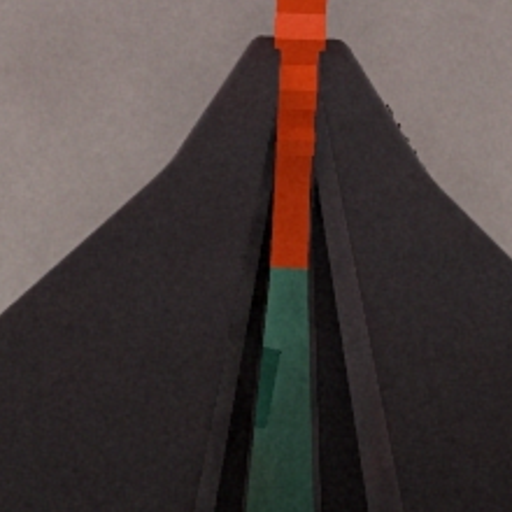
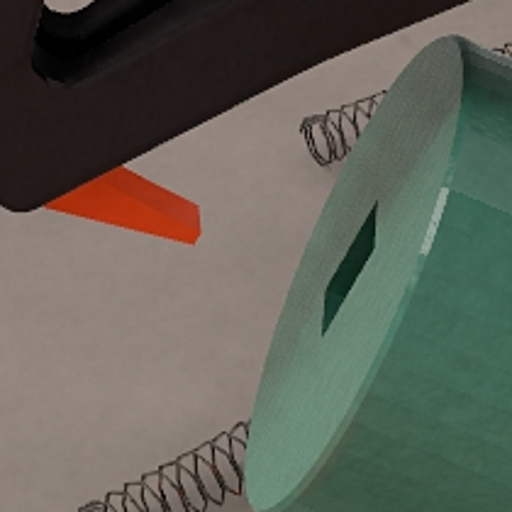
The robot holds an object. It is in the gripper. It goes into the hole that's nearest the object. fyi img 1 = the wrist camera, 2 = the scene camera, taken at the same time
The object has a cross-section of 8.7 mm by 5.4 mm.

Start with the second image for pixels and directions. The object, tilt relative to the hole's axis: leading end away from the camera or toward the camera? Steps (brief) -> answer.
Leading end at (195, 226)
10 mm back along its center line: (104, 181)
If it were straight, that would be at (99, 186)
The difference has a component of 1.5 px toward the camera
At about 1.13 px/mm, that's 1.5 / 1.13 = 1.3 mm
Its tail end leans asin(1.3 / 10) = 7° that way, so its leading end points away from the camera
Final answer: Away
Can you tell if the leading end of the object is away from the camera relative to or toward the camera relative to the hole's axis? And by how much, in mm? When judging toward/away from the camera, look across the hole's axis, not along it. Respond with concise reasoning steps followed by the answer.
The second image: leading end at (195, 226), hole at (349, 269)
The first image: leading end at (287, 261), hole at (239, 380)
Let g be the gap along the axis, d the offset away from the second image's camera, and s the offset downward in the second image
s ≈ 1.9 mm
In the second image it looks 15.0 mm out along the axis: 0.98 g + 0.21 d = 15.0
In the first image it looks 3.4 mm across the axis (right is positive): 0.87 d - 0.49 s = 3.4
Solving: g = 14.2 mm, d = 5.0 mm
Final answer: 5.0 mm away
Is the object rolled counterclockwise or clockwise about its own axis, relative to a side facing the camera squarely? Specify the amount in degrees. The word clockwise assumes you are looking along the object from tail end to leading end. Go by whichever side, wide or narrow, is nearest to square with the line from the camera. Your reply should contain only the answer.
24° clockwise
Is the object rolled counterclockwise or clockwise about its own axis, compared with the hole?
Counterclockwise
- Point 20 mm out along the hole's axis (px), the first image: (261, 240)
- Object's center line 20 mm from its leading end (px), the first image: (294, 127)
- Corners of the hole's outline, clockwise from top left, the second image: (377, 199), (374, 248), (321, 340), (325, 289)
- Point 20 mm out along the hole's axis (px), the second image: (155, 187)
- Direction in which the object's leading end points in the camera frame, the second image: [0.87, 0.45, 0.22]
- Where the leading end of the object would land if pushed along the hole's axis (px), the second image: (331, 284)
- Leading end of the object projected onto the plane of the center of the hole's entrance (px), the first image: (271, 357)
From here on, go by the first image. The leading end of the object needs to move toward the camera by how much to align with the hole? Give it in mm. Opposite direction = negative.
4.2
